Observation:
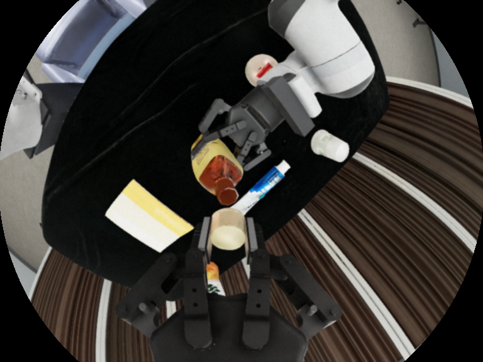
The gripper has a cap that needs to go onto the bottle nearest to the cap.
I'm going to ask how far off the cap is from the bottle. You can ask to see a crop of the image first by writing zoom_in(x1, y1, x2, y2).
zoom_in(170, 170, 270, 270)
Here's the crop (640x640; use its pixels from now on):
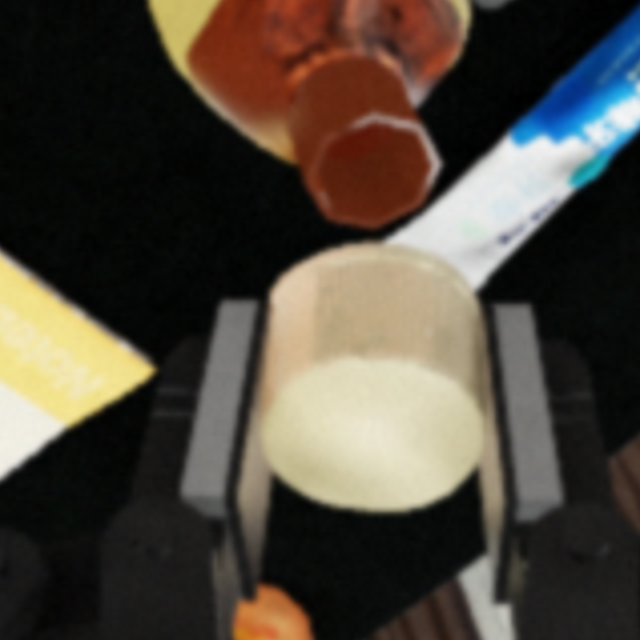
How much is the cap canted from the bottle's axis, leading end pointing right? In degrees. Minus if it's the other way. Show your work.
Leading end at (374, 320)
20 mm back along its center line: (372, 414)
If it were straight, that would be at (408, 415)
The difference has a component of 33.0 px left
At about 7.5 px/mm, that's 33.0 / 7.5 = 4.4 mm
Its back end leans asin(4.4 / 20) = 13° that way, so its leading end points right
Final answer: 13
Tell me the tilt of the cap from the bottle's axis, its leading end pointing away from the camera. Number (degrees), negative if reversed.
6
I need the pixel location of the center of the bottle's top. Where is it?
(373, 173)
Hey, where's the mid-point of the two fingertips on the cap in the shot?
(375, 381)
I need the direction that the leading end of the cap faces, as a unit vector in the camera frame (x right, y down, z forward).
[-0.05, -0.44, 0.90]
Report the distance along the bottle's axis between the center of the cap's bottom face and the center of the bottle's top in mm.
37.1 mm
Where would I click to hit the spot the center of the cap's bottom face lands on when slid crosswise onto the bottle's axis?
(429, 308)
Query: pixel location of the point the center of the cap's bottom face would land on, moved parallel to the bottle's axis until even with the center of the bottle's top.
(326, 181)
